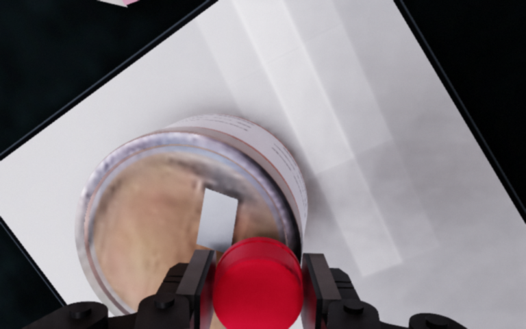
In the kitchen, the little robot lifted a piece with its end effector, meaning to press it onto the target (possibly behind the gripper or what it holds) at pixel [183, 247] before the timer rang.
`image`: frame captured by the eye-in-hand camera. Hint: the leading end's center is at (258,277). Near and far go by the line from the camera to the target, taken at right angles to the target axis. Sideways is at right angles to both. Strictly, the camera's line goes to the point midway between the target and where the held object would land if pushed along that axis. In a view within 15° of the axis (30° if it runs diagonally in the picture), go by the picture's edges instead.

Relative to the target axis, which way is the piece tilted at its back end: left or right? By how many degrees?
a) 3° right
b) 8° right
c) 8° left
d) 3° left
b
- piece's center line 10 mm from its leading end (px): (257,293)
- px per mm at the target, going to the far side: 2.4
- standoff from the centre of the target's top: 6.6 mm
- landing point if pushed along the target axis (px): (261,268)
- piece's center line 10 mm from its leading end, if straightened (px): (253,292)
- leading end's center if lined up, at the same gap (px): (177,254)
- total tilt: 8°
